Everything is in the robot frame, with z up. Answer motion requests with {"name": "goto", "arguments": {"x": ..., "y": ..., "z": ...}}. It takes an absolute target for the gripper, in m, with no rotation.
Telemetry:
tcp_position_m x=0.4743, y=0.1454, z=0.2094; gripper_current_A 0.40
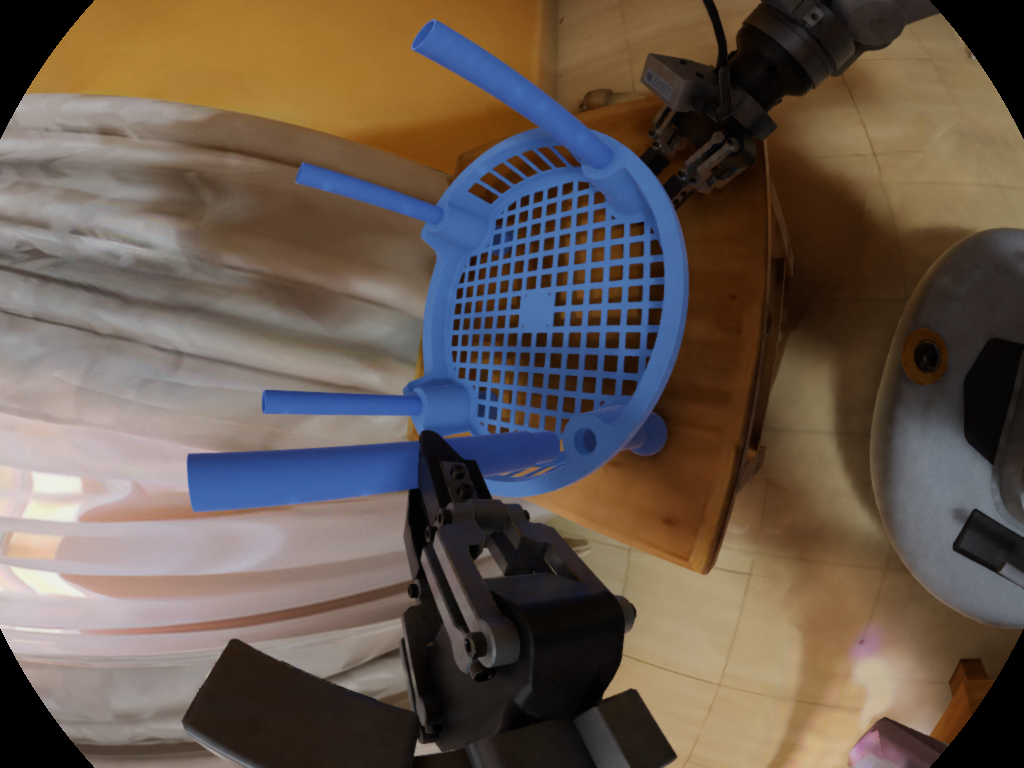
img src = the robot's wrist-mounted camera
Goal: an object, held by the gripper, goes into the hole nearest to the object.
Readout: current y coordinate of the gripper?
0.1454 m

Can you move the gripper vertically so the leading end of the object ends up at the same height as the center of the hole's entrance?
{"name": "goto", "arguments": {"x": 0.4743, "y": 0.1454, "z": 0.1647}}

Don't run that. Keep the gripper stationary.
{"name": "goto", "arguments": {"x": 0.4743, "y": 0.1454, "z": 0.2094}}
